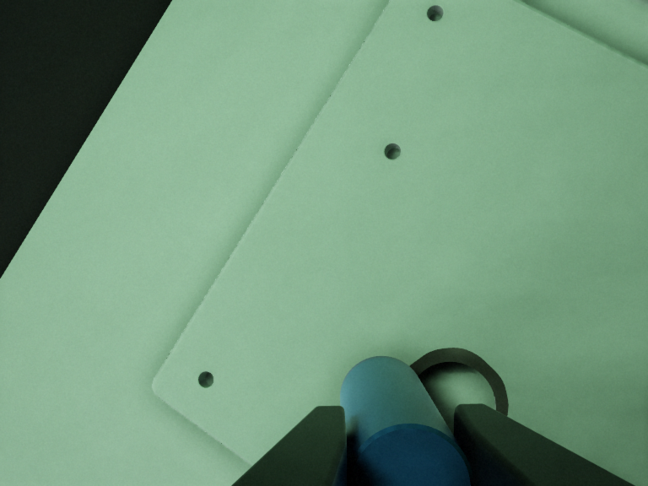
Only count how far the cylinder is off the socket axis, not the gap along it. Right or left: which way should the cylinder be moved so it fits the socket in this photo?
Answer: right
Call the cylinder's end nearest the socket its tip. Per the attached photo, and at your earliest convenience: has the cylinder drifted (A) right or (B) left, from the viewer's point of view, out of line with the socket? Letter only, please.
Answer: B
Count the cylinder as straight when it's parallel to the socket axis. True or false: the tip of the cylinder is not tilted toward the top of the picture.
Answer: False
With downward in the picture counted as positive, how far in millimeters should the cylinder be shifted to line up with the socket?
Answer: +2.1 mm
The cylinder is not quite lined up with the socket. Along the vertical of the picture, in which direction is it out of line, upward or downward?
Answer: Upward
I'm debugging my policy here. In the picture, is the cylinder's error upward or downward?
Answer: Upward
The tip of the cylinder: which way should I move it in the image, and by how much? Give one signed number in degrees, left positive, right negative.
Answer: -10.5°
